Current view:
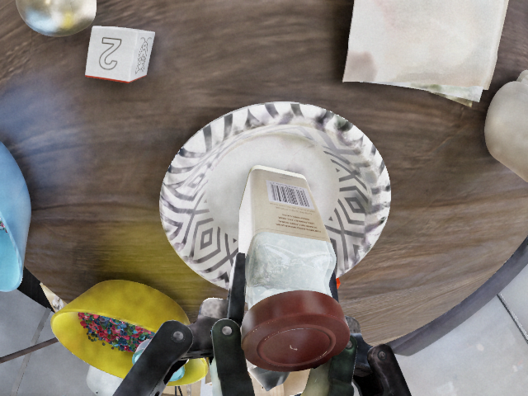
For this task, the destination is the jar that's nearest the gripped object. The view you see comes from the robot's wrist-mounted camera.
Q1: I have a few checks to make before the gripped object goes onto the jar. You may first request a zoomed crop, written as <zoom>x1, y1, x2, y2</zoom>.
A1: <zoom>210, 200, 390, 380</zoom>
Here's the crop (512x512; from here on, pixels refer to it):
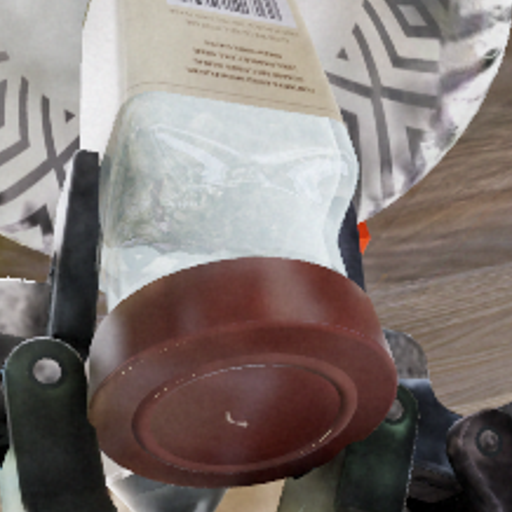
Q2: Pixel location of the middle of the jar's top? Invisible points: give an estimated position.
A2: (231, 322)
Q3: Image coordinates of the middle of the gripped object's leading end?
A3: (235, 354)
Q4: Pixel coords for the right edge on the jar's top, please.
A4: (352, 299)
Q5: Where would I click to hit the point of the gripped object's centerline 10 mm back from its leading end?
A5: (243, 407)
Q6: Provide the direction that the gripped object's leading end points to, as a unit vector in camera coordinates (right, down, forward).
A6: [-0.04, -0.43, 0.90]
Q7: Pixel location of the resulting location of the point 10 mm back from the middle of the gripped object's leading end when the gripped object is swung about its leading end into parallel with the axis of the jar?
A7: (244, 411)
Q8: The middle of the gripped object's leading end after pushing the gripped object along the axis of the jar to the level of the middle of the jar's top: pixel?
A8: (230, 322)
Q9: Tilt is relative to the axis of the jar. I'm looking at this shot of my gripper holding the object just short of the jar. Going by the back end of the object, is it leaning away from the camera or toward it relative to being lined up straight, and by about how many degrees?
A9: Toward the camera, 7°
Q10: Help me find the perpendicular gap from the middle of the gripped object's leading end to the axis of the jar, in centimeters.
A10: 0.01 cm
